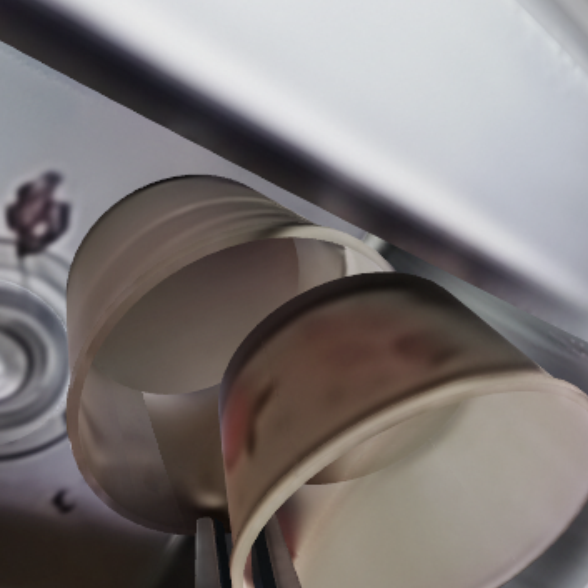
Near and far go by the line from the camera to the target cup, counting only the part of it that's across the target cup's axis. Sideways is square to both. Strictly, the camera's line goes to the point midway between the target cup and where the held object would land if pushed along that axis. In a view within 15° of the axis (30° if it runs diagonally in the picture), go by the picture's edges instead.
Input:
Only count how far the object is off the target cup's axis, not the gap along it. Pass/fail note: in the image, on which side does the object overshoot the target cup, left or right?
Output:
Right
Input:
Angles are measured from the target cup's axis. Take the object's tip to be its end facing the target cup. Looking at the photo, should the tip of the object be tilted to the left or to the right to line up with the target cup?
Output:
To the left.
